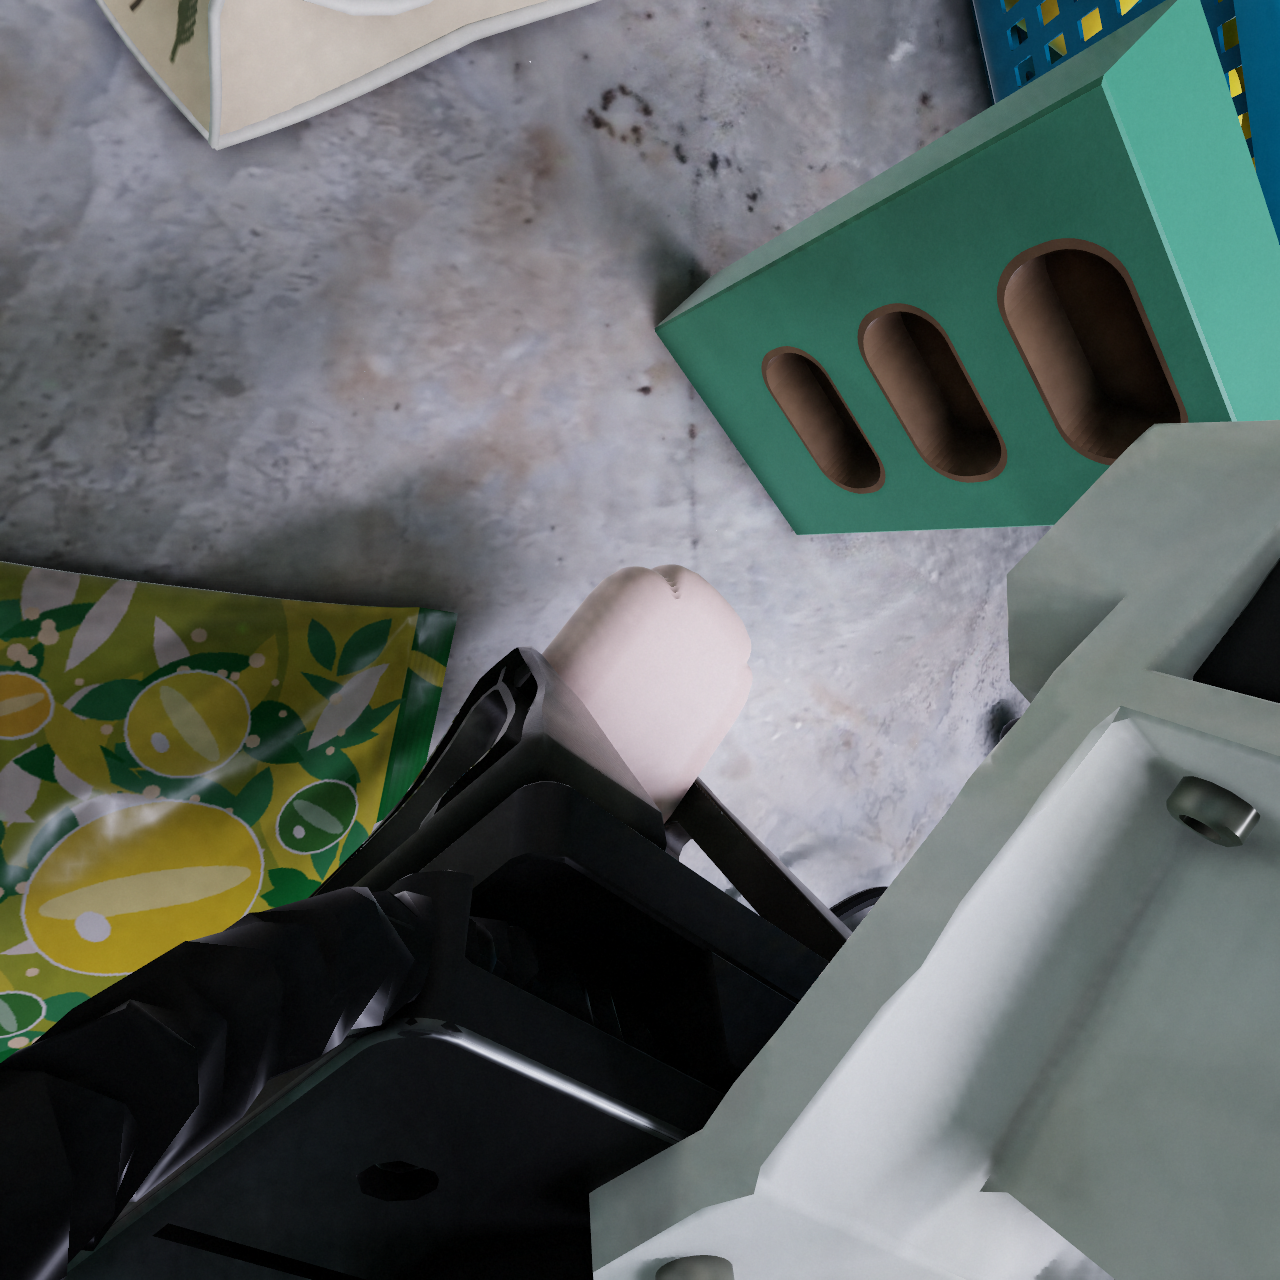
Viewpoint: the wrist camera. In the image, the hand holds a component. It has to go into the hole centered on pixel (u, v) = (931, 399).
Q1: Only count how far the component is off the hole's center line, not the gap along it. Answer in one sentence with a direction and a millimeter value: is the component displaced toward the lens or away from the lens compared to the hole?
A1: It is displaced 14.9 mm away from the lens.
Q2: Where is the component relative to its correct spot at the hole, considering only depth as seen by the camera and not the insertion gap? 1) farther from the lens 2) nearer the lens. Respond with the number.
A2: 1
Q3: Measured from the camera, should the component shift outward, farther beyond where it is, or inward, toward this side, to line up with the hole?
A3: Inward
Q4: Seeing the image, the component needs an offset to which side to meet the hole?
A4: The right
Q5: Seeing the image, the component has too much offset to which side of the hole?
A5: The left
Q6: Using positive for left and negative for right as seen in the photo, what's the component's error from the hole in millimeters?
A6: +6.7 mm
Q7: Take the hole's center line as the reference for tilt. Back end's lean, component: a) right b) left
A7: a
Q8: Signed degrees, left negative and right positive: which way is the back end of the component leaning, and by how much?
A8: +6.3°
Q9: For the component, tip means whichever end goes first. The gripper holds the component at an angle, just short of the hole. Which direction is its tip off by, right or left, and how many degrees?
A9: Left, 6.3 degrees
